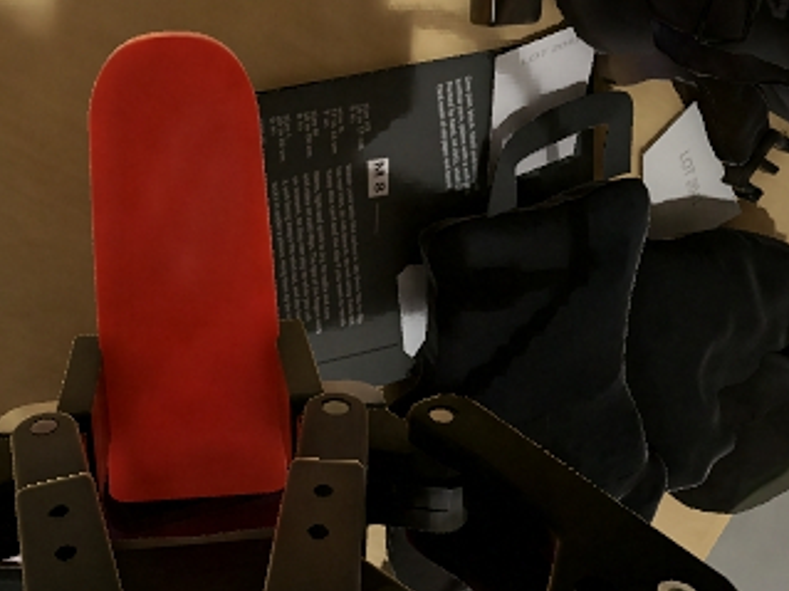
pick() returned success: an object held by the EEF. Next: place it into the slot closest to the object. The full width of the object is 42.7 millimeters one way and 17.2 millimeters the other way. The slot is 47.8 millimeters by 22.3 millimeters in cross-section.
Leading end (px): (198, 475)
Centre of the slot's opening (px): (199, 484)
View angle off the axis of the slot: 54°
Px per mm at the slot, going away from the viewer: 2.5
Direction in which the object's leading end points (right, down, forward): [0.04, 0.95, 0.32]
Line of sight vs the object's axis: 54°
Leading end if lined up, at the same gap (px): (199, 468)
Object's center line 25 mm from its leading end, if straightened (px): (193, 385)
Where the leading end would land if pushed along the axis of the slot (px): (199, 492)

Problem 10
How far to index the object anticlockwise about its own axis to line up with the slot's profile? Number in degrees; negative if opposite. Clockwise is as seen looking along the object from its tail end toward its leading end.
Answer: 18

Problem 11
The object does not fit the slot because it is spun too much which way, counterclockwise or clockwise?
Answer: clockwise

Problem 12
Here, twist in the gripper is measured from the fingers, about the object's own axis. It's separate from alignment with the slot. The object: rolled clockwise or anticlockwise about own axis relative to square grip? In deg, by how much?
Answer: 1° clockwise

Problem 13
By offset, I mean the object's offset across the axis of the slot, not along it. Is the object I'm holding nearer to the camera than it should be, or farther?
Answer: It's nearer than it should be.

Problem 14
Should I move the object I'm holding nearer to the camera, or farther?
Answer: I should move it farther.

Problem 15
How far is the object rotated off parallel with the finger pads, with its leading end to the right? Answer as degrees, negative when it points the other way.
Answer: 0

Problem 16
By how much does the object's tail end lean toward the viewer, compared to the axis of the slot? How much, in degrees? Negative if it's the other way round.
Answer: 0

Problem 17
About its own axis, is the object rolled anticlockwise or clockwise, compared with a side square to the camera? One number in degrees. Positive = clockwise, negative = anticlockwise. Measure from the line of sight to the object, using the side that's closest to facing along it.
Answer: 2
